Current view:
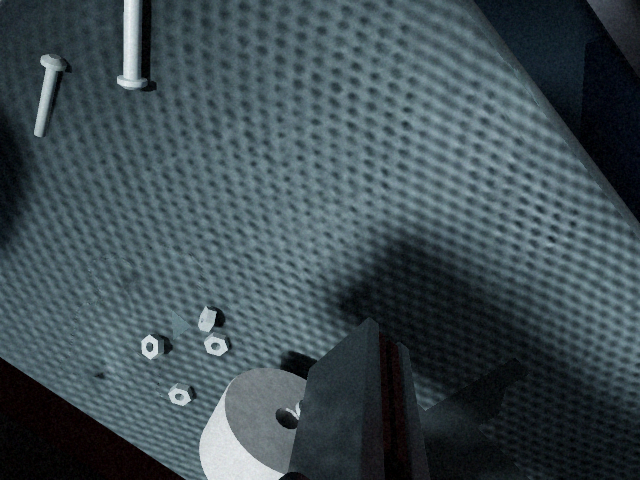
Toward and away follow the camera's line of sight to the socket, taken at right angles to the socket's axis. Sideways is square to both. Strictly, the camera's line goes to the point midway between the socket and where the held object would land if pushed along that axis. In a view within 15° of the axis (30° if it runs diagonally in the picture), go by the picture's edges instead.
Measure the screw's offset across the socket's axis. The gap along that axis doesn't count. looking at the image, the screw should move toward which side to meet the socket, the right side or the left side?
the left side
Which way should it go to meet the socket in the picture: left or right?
Left
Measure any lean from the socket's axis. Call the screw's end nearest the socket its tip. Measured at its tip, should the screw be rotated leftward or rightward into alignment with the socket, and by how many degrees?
Rightward, 16°
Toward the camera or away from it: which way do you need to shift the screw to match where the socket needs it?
Away
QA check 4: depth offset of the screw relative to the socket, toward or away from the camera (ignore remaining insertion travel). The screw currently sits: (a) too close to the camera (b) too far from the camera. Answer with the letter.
a
